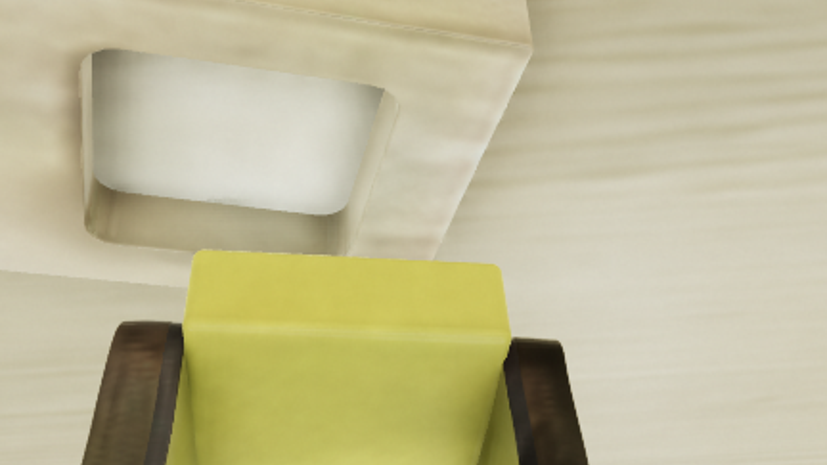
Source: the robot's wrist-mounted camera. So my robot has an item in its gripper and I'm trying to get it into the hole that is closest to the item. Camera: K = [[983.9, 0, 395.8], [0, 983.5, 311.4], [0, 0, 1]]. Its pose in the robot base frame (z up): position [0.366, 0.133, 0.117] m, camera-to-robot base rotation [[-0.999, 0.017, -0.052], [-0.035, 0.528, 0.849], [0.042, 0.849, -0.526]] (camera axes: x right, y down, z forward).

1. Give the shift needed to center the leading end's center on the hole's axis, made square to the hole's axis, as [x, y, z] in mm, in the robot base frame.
[13.2, -2.1, 0.0]
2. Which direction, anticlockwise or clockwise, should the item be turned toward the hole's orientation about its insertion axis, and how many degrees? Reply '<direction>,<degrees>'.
clockwise,8.0
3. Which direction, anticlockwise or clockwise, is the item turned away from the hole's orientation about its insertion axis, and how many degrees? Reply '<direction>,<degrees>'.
anticlockwise,8.0
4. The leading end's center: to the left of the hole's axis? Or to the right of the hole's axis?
right
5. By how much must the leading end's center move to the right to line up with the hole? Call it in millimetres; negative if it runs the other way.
-13
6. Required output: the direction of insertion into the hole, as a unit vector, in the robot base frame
[0.00, 0.00, -1.00]
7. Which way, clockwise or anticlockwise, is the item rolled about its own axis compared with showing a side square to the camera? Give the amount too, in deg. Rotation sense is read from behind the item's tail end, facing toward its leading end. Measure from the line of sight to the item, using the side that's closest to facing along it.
clockwise, 3.1 degrees
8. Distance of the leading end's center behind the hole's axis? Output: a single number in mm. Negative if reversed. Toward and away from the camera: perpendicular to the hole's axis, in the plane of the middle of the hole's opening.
1
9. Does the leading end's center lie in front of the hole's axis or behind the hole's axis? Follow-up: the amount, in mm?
behind, 1 mm
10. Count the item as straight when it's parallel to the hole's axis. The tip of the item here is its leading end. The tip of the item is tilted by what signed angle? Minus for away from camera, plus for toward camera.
-11.5°
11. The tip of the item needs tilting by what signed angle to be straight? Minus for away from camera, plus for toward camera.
+11.5°
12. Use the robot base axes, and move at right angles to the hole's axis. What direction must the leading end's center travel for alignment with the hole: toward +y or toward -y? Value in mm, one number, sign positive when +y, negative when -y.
-2
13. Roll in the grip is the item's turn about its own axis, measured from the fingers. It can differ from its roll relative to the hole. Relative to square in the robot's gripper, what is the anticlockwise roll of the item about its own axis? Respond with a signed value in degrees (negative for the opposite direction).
-1.1
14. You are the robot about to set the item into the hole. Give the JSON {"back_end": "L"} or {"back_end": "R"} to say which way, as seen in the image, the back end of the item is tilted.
{"back_end": "L"}
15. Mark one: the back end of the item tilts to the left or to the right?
left
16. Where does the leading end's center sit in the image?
(341, 346)
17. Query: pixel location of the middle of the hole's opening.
(231, 173)
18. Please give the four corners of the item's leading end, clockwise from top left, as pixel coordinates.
(193, 244), (502, 259), (461, 429), (205, 421)
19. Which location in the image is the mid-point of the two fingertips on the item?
(341, 375)
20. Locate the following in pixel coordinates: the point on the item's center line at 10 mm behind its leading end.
(341, 417)
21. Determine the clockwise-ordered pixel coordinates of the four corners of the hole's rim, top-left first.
(78, 42), (407, 91), (343, 269), (84, 242)
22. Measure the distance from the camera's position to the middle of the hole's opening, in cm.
12.4 cm
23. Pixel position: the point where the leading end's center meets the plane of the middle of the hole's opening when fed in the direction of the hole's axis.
(339, 183)
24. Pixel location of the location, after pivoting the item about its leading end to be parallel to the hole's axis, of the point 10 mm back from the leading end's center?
(343, 427)
